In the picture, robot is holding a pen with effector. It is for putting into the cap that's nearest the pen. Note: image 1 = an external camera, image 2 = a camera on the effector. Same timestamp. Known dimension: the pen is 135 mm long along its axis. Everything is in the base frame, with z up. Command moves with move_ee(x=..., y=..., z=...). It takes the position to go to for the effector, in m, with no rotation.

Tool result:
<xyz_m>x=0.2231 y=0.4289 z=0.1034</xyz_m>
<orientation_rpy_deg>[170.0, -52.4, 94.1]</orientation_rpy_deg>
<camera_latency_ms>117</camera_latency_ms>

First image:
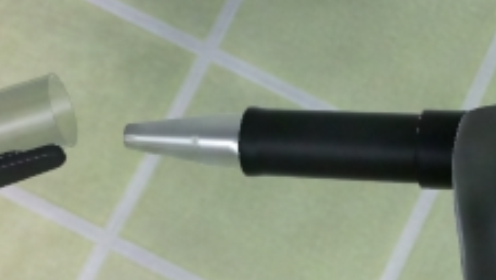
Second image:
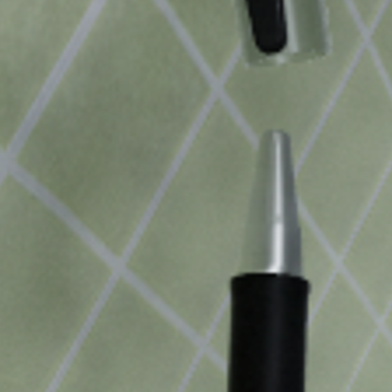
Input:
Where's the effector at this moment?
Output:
x=0.2231 y=0.4289 z=0.1034
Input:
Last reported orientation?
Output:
[170.0, -52.4, 94.1]
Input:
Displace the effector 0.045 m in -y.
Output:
move_ee(x=0.2231, y=0.3839, z=0.1034)
